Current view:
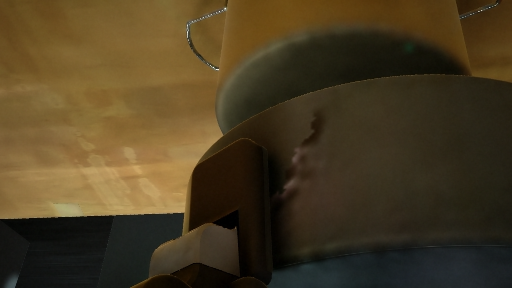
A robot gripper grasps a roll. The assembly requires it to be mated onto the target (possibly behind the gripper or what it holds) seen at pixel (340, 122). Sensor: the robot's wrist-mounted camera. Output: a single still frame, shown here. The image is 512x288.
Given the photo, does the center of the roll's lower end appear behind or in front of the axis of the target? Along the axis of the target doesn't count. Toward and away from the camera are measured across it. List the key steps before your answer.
Leading end at (381, 204), target at (340, 122)
Gap along the axis ≈ 21.6 mm
Pushed straight on, it lands at (377, 155)
Its miss has a component of 34.8 px away from the viewer
Scale that way ≈ 1.55 px/mm
Offset = 34.8 / 1.55 = 22.5 mm
Answer: behind

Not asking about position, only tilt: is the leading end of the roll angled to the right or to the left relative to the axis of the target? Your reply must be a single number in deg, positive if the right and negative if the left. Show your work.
Leading end at (381, 204)
20 mm back along its center line: (389, 257)
If it were straight, that would be at (386, 257)
The difference has a component of 3.1 px to the right
At about 3.02 px/mm, that's 3.1 / 3.02 = 1.0 mm
Its rear end leans asin(1.0 / 20) = 3° that way, so its leading end points to the left
Answer: -3

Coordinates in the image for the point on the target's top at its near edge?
(330, 28)
